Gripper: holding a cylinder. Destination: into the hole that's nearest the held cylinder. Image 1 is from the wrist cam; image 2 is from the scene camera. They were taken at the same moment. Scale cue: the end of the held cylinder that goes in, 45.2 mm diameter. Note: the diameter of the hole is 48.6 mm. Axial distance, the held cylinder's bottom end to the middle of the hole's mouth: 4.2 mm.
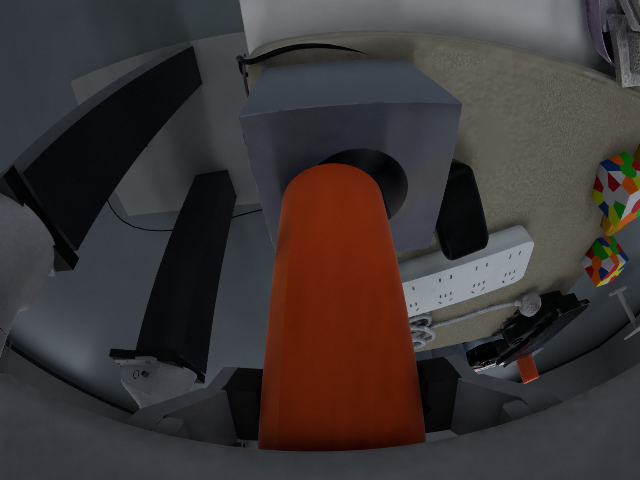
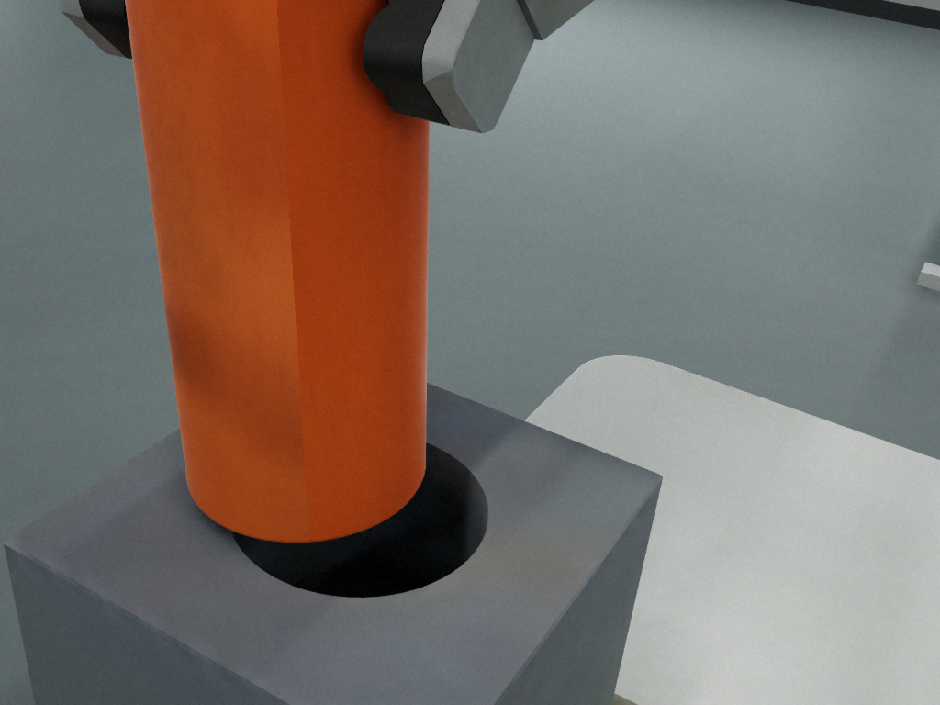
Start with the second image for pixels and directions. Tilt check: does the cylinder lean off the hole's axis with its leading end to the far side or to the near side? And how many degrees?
2° to the near side
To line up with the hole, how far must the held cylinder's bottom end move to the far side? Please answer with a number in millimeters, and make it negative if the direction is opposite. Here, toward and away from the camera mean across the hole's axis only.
-6.0
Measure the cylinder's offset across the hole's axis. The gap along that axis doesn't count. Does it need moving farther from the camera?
No.
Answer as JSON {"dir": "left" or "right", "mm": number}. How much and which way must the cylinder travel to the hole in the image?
{"dir": "right", "mm": 10.1}
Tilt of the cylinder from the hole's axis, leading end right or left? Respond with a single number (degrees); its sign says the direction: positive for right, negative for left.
3
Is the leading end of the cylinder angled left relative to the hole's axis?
no
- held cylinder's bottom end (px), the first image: [332, 204]
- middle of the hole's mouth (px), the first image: [356, 194]
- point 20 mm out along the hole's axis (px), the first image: [364, 224]
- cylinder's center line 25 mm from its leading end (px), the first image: [334, 246]
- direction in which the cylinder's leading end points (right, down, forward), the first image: [0.00, -0.74, 0.68]
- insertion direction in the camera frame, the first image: [-0.07, -0.72, 0.69]
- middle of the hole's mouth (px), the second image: [360, 505]
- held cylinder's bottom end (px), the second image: [308, 468]
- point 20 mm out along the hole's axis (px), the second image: [364, 419]
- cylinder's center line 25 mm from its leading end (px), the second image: [301, 355]
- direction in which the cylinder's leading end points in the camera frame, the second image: [-0.03, 0.87, 0.49]
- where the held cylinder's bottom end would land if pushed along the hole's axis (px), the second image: [308, 485]
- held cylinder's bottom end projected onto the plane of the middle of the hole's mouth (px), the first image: [331, 198]
